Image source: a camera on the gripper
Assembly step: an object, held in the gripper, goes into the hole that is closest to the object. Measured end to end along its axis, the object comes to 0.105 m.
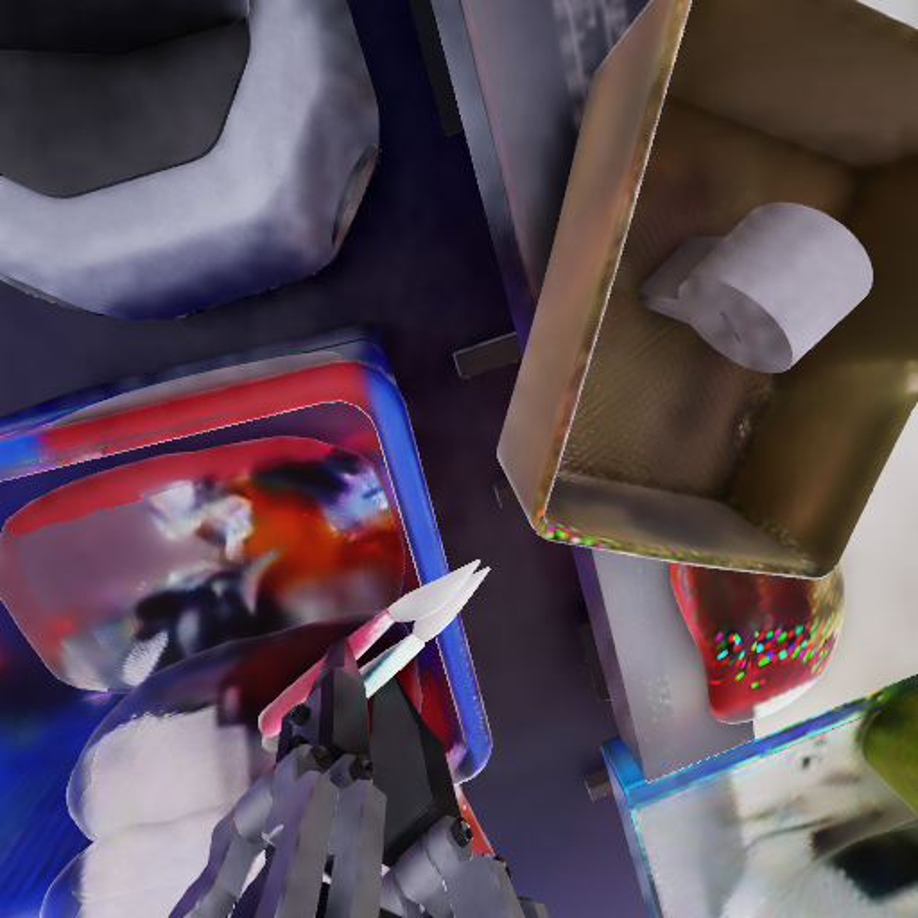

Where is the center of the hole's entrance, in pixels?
[730, 326]

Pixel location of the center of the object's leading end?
[484, 563]

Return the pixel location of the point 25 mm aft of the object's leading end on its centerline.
[430, 609]

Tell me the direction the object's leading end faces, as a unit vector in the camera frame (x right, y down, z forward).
[0.74, -0.66, -0.13]

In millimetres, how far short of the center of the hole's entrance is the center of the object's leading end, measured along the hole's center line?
106.5 mm

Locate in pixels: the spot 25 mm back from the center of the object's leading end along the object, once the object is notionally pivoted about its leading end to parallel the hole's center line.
[433, 613]

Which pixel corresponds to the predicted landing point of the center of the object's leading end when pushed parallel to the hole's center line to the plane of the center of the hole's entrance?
[724, 330]

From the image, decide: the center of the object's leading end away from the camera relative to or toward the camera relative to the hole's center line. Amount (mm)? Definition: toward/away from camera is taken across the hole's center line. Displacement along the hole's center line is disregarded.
Away, 4.6 mm

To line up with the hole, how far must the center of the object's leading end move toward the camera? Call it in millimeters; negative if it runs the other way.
4.6

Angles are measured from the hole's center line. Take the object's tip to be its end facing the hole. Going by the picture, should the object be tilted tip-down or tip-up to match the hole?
tip-up

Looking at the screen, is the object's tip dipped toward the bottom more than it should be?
Yes
